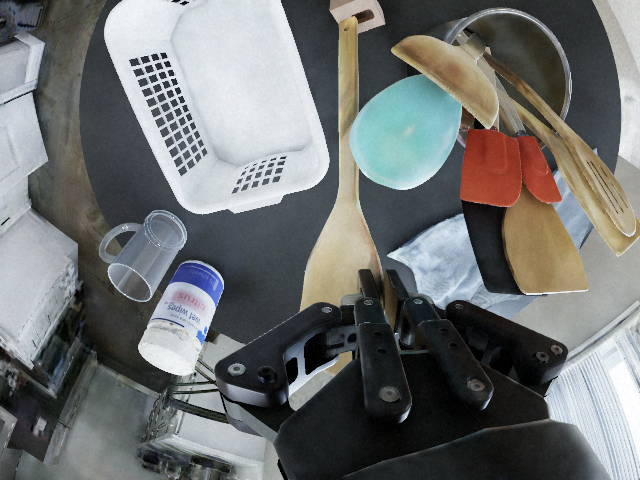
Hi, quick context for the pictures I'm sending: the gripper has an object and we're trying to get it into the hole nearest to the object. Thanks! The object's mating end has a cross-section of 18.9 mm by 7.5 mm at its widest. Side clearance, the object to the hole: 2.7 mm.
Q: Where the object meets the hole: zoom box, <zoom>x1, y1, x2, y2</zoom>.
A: <zoom>290, 0, 390, 100</zoom>
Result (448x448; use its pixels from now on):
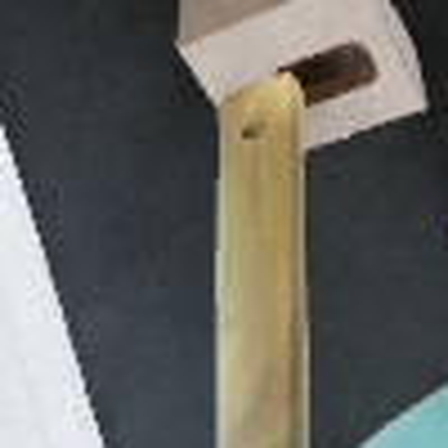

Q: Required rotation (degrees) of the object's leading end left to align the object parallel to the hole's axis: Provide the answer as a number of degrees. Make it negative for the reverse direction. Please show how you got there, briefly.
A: Leading end at (260, 91)
50 mm back along its center line: (260, 226)
If it were straight, that would be at (260, 199)
The difference has a component of 1.3 px left
At about 5.06 px/mm, that's 1.3 / 5.06 = 0.3 mm
Its rear end leans asin(0.3 / 50) = 0° that way
Final answer: 0

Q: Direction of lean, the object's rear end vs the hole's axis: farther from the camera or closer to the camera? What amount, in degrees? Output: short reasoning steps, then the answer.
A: If it were straight, the object would be seen about 27° from end-on
It's seen about 35° from end-on
Its rear end leans 35 - 27 = 8° farther from the camera, so its leading end points closer to the camera
Final answer: Farther, 8°

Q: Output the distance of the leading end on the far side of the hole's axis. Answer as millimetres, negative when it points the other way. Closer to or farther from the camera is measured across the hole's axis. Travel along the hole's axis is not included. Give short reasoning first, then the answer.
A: Leading end at (260, 91), hole at (325, 75)
Gap along the axis ≈ 12.9 mm
Pushed straight in, it lands at (260, 68)
Its miss has a component of 8.1 px closer to the camera
Scale that way ≈ 3.55 px/mm
Offset = 8.1 / 3.55 = 2.3 mm
Final answer: -2.3

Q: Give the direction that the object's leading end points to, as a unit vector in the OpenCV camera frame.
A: [0.06, -0.98, 0.20]
